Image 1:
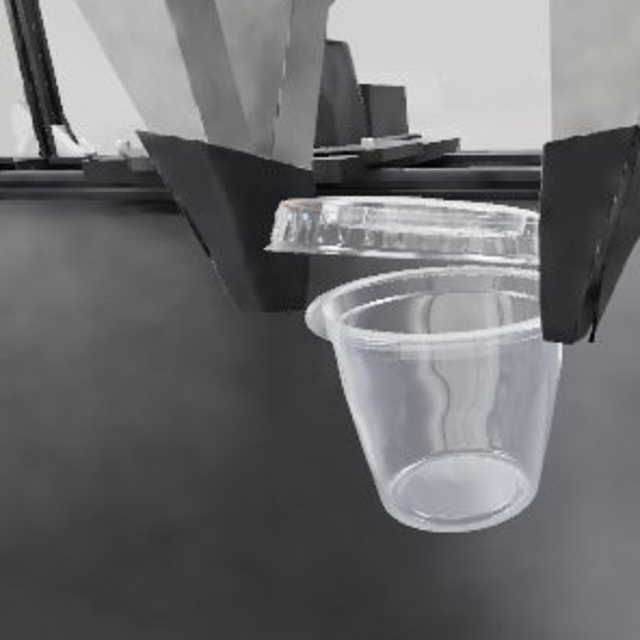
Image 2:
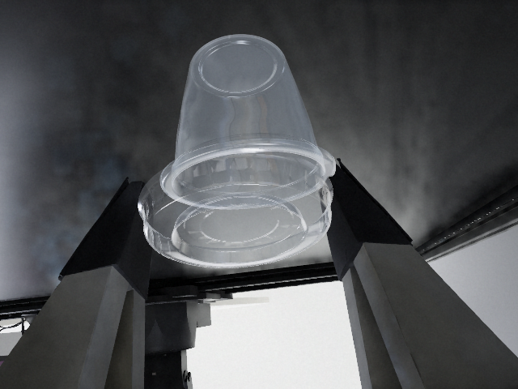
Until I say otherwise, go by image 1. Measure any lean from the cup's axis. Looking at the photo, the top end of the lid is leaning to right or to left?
right
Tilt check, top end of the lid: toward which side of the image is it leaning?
Right
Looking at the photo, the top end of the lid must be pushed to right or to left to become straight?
left
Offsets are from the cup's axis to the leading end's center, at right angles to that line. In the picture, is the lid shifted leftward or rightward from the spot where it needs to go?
It's shifted leftward.
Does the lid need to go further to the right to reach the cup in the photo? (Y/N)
Y
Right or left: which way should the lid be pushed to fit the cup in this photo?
It should be pushed to the right.
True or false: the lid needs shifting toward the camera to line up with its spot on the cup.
True
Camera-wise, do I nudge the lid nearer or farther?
nearer
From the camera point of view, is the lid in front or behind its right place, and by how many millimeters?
Behind, 1 mm
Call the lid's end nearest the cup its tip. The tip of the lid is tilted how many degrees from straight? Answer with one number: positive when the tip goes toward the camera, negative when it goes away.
+11.7°
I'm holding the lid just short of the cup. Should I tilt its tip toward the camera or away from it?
Away from the camera.
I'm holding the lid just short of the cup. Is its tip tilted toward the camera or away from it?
Toward the camera.
